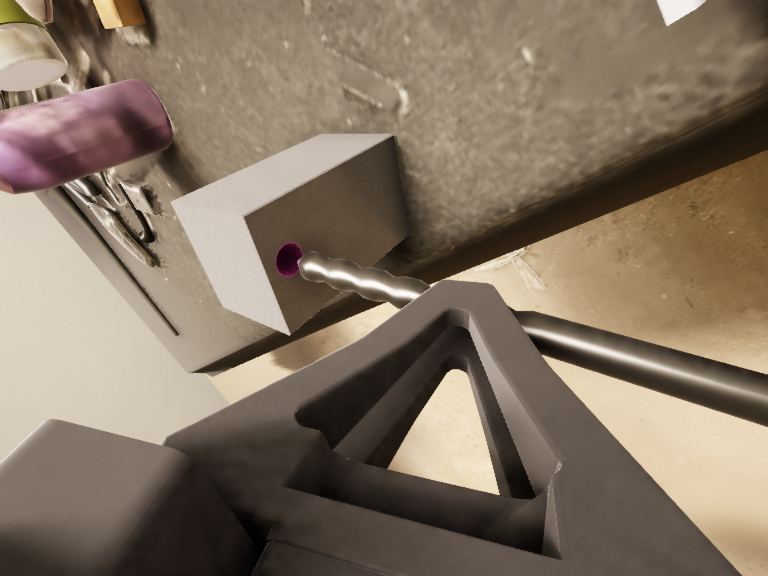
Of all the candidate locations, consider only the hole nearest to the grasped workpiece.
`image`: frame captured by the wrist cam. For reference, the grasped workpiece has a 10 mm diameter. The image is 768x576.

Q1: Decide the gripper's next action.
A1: Tilt the grasped workpiece's back end 6° to the near side, pivoting on its leading end. Move the grasped workpiece 3.0 mm to the far side. Then guide it straight in.
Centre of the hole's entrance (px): [289, 259]
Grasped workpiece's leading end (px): [296, 261]
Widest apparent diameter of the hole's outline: 33 px
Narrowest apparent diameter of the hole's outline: 25 px
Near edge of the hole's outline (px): [276, 256]
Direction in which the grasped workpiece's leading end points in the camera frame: [-0.84, -0.25, 0.48]
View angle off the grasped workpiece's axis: 49°
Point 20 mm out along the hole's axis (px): [329, 270]
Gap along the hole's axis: 7.1 mm
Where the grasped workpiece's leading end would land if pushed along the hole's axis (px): [283, 257]
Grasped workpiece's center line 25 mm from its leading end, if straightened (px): [351, 275]
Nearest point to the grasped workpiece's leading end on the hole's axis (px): [303, 263]
